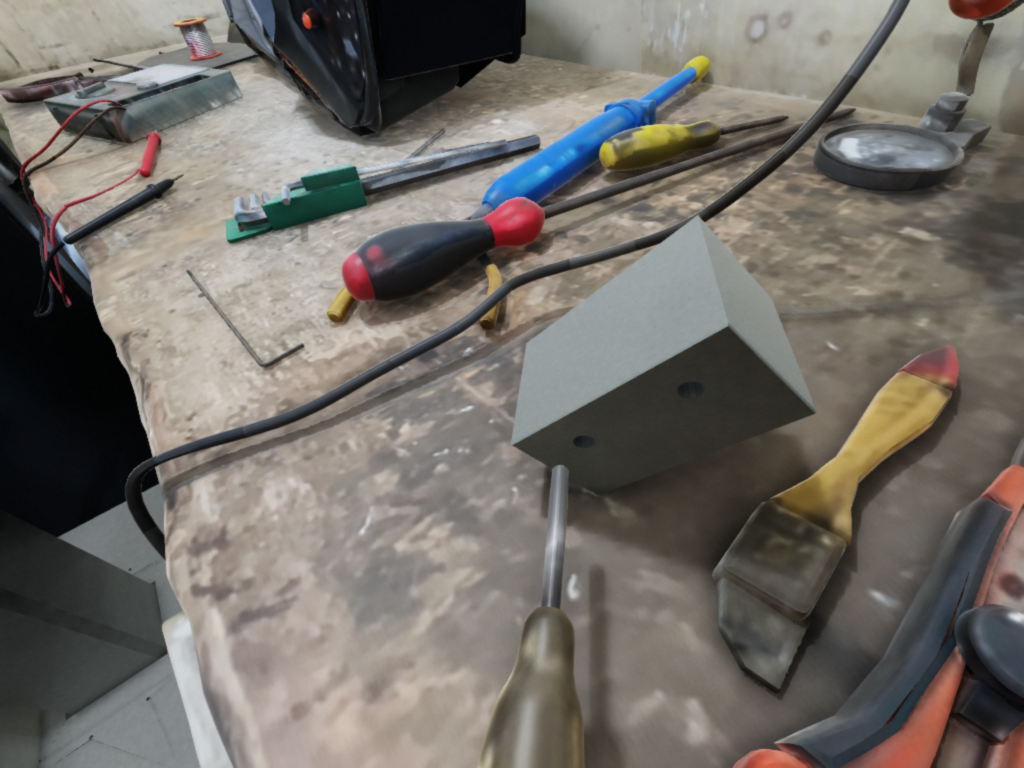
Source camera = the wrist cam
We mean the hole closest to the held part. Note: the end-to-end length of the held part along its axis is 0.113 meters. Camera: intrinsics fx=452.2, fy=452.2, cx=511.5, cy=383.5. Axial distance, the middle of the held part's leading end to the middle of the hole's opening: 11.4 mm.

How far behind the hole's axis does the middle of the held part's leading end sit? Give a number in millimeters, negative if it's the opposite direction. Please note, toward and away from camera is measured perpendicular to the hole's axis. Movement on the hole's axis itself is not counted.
-3.4
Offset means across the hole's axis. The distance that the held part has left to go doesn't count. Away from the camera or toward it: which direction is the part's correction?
Away from the camera.
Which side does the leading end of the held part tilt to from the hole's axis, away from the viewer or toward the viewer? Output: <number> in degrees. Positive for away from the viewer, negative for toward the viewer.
+4
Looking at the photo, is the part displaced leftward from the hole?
Yes
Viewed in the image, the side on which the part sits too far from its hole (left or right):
Left
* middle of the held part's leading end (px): (560, 468)
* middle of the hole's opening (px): (584, 441)
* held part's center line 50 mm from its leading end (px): (548, 679)
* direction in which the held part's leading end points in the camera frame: [0.12, -0.70, 0.71]
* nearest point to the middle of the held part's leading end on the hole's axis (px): (583, 476)
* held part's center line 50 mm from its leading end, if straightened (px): (546, 683)
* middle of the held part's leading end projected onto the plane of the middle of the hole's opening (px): (562, 433)
